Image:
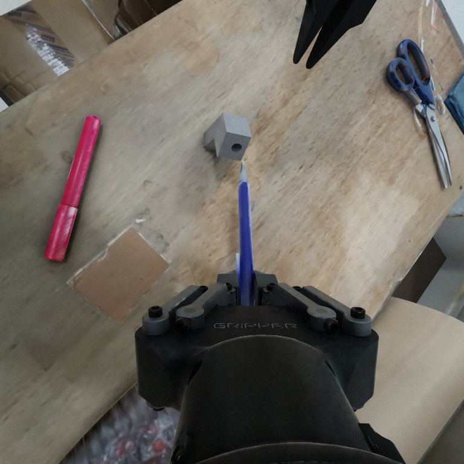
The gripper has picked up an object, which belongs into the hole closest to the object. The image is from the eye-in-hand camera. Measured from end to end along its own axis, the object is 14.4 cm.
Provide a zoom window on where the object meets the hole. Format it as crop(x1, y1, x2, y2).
crop(180, 110, 280, 210)
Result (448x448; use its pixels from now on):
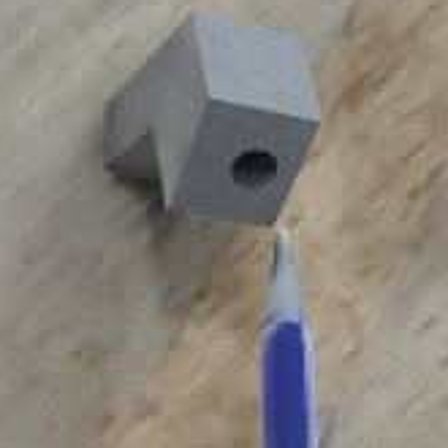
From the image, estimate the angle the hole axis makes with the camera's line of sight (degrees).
39.5
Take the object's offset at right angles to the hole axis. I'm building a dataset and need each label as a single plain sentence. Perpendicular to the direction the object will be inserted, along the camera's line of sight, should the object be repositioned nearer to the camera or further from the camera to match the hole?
It should be repositioned further from the camera.
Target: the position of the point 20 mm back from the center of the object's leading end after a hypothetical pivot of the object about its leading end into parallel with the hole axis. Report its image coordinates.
(299, 304)
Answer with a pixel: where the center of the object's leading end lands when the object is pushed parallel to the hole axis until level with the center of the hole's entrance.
(263, 147)
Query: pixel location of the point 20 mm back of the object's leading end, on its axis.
(285, 318)
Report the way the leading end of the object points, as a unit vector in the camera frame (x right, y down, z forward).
[-0.01, -0.91, 0.42]
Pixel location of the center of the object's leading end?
(282, 231)
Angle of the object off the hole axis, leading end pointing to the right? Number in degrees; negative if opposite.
8.6
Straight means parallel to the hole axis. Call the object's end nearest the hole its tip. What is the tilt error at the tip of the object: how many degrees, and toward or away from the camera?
9.8° toward the camera
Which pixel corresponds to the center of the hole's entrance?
(254, 169)
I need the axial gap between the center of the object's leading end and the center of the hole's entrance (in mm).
25
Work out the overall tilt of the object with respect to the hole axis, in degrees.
13.0
